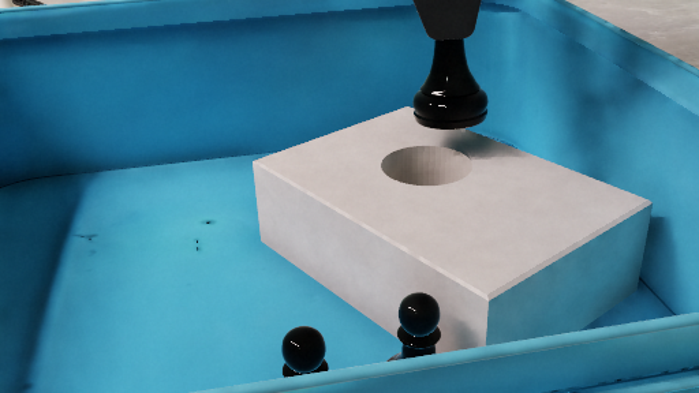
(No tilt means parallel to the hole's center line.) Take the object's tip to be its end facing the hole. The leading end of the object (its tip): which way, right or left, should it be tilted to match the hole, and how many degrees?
Left, 3°
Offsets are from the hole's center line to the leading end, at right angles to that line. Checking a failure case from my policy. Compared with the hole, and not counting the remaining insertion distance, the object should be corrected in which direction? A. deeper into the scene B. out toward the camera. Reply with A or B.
B
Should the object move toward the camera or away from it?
toward
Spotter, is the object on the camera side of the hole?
No
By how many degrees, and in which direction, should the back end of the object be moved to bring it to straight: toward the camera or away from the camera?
4°, toward the camera
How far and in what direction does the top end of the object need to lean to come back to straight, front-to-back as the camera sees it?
4° toward the camera
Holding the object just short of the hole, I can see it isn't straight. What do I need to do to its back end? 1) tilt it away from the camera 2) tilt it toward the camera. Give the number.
2
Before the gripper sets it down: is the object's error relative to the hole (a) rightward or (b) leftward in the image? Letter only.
a
